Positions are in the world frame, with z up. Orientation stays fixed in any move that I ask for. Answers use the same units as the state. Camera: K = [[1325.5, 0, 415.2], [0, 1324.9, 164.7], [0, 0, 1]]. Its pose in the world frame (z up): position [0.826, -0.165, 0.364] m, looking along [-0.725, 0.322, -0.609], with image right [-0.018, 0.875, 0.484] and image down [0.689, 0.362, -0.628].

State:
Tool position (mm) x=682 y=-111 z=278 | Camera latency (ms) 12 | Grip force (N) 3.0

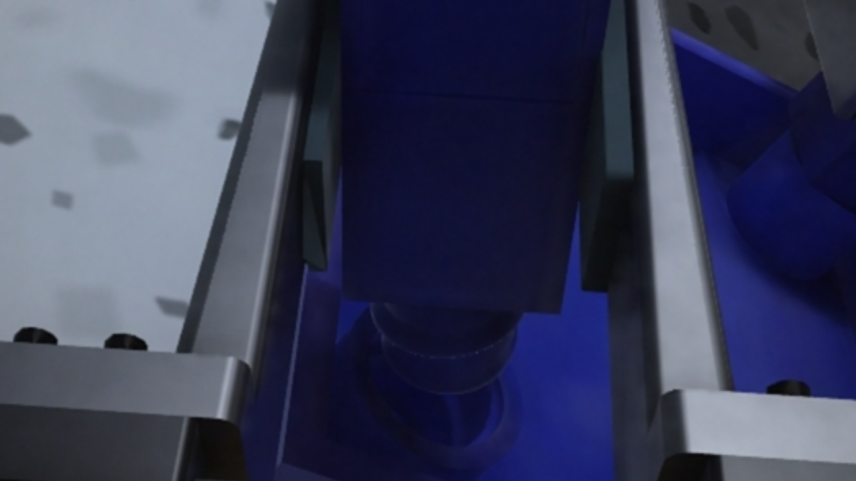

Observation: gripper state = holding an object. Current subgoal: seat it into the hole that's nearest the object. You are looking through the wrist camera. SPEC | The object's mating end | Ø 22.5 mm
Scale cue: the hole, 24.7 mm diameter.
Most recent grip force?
3.0 N

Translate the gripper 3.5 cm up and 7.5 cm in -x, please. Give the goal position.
x=607 y=-111 z=313
